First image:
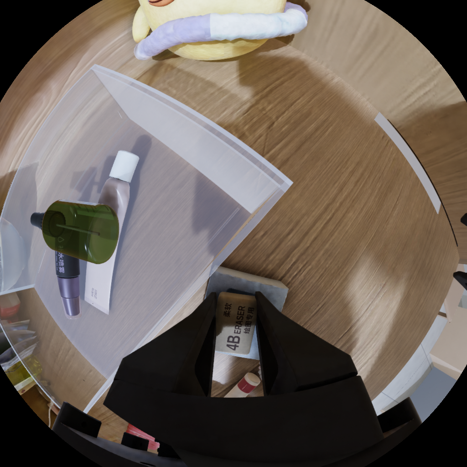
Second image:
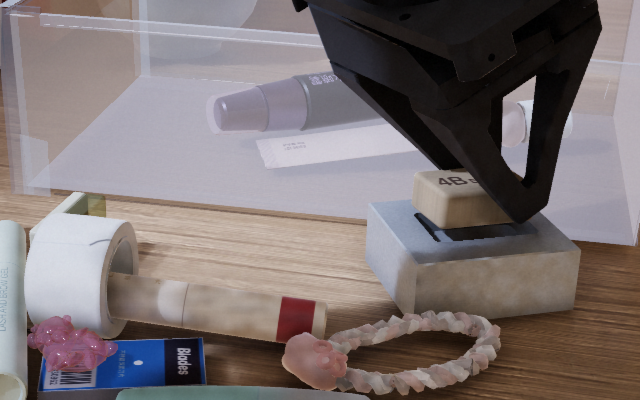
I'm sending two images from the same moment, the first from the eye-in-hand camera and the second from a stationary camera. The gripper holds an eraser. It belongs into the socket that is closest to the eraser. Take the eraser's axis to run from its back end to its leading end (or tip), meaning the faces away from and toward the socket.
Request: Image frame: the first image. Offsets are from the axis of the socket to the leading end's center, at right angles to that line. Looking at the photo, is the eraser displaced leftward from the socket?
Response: Yes
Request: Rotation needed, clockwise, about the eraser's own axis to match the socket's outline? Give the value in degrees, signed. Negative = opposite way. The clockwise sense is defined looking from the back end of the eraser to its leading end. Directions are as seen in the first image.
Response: +6.4
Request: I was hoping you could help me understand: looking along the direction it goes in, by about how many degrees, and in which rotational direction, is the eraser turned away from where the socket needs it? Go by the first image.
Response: 6.4° counterclockwise
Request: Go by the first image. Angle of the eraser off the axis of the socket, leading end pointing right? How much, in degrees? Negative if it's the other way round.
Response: +0.8
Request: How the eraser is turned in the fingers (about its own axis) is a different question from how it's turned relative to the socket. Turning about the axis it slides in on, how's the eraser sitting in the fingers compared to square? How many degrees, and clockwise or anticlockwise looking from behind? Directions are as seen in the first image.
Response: 9.7 degrees clockwise
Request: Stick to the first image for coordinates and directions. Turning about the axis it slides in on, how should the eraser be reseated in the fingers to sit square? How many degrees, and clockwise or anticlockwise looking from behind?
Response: 9.7 degrees anticlockwise
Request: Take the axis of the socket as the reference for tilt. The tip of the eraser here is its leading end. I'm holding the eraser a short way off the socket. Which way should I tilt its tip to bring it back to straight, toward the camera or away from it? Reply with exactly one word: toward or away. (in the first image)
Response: toward
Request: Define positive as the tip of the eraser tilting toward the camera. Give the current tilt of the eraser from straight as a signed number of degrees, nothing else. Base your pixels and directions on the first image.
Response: -2.9
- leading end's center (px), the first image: (234, 320)
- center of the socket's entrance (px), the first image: (238, 318)
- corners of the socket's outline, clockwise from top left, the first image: (227, 287), (265, 296), (248, 344), (213, 337)
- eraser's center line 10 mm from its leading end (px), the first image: (234, 326)
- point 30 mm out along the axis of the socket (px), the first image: (240, 340)
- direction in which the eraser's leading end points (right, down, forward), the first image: [0.01, 0.07, 1.00]
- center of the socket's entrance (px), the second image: (475, 223)
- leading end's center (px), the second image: (471, 213)
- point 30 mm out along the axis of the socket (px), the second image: (482, 146)
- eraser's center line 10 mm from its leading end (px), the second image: (474, 188)
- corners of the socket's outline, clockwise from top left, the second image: (411, 213), (511, 204), (541, 233), (437, 243)
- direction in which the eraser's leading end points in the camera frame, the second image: [-0.07, 0.93, 0.36]
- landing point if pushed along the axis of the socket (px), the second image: (470, 220)
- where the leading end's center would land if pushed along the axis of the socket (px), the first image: (234, 318)
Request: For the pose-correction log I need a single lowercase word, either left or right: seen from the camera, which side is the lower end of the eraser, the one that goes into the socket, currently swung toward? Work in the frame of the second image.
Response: left
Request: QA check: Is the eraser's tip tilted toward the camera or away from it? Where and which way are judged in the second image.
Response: The tip is tilted 2.6° toward the camera.
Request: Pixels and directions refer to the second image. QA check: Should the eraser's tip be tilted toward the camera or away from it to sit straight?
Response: The tip should be tilted 2.6° away from the camera.
